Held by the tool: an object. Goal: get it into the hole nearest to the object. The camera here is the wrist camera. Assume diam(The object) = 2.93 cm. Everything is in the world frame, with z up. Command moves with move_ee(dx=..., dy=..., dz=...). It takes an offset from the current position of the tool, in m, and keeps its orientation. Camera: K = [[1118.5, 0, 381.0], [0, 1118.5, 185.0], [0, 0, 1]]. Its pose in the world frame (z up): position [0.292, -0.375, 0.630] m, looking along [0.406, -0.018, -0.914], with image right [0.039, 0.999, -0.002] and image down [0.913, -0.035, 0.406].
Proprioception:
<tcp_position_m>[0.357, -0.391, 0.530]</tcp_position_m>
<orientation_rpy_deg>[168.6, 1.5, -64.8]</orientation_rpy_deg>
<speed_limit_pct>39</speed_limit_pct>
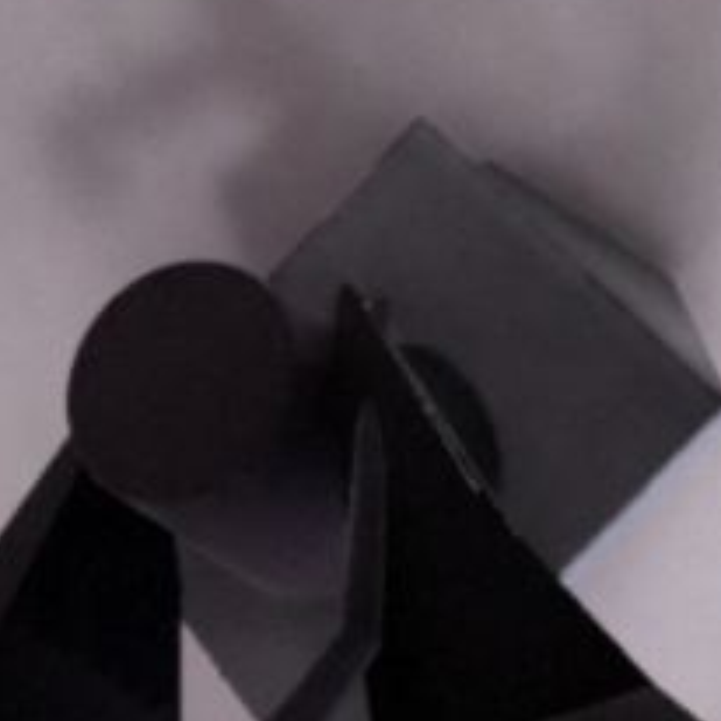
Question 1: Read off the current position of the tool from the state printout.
[0.357, -0.391, 0.530]
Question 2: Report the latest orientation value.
[168.6, 1.5, -64.8]
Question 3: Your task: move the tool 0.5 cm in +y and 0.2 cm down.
move_ee(dx=0.000, dy=0.005, dz=-0.002)
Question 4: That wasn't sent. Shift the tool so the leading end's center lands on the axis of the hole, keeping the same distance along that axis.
move_ee(dx=0.001, dy=0.002, dz=0.001)
